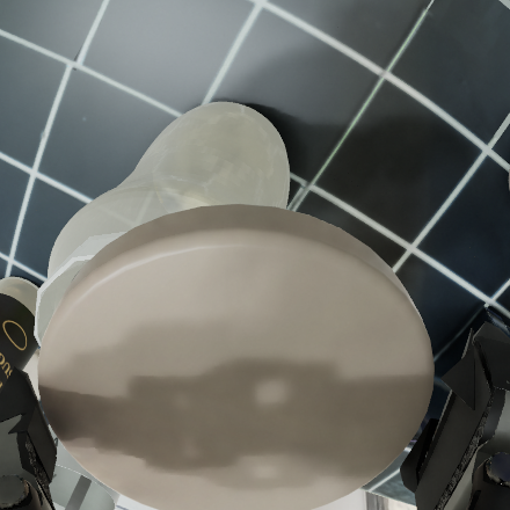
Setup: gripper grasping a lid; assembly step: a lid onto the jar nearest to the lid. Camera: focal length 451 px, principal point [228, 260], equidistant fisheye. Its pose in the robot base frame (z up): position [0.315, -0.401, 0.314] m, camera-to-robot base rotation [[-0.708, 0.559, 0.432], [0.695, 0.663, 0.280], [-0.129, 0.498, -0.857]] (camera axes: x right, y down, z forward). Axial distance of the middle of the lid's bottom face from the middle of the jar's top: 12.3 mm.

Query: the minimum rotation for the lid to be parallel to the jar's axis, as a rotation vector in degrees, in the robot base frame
[3, 7, 0]
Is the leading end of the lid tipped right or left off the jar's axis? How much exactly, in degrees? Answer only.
6° left
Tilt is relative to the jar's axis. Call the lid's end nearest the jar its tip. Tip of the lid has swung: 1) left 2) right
1
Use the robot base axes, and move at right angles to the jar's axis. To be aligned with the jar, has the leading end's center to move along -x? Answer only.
no
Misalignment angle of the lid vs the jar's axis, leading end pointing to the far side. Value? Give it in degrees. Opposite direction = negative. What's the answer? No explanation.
5
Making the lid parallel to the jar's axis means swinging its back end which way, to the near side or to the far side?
far side
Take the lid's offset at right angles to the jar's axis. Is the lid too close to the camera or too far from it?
Too close
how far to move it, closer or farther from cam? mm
farther, 15.0 mm
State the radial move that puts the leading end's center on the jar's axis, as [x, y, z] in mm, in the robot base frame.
[28.2, -18.7, 0.0]
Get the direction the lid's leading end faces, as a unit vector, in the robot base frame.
[0.13, -0.05, -0.99]
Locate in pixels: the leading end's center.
[235, 378]
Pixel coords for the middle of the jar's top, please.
[139, 355]
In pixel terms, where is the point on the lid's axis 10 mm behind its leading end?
[236, 403]
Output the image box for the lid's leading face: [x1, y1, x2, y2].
[56, 203, 415, 482]
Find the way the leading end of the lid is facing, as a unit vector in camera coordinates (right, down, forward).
[0.01, -0.45, 0.89]
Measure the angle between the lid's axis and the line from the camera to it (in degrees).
42
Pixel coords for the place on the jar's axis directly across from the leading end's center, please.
[128, 381]
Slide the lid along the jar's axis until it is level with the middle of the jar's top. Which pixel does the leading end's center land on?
[240, 350]
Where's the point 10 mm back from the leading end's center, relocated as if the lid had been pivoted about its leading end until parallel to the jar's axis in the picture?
[231, 404]
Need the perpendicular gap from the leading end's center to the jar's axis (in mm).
33.8
